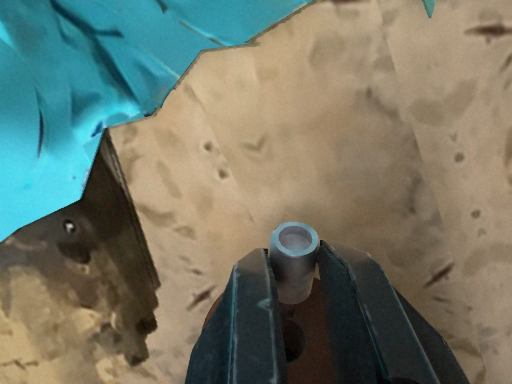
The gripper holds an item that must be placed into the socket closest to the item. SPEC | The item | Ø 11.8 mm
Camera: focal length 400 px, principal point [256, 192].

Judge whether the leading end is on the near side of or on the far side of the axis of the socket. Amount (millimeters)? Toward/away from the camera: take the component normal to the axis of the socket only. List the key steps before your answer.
Leading end at [285, 317], socket at [282, 339]
Gap along the axis ≈ 6.3 mm
Pushed straight in, it lands at [284, 326]
Its miss has a component of 13.0 px to the far side
Scale that way ≈ 3.17 px/mm
Offset = 13.0 / 3.17 = 4.1 mm
Answer: Far side, 4.1 mm

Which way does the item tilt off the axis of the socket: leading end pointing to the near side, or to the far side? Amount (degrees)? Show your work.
Leading end at [285, 317]
30 mm back along its center line: [293, 251]
If it were straight, that would be at [291, 259]
The difference has a component of 8.3 px to the far side
At about 3.4 px/mm, that's 8.3 / 3.4 = 2.4 mm
Its back end leans asin(2.4 / 30) = 5° that way, so its leading end points to the near side
Answer: Near side, 5 deg

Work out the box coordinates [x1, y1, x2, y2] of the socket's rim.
[259, 318, 305, 362]

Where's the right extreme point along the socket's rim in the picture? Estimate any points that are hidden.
[305, 342]

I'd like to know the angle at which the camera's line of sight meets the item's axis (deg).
31 deg

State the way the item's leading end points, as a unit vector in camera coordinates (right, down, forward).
[-0.02, 0.74, 0.67]

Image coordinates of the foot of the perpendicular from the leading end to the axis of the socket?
[283, 330]

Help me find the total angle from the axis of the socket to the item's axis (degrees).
5 deg
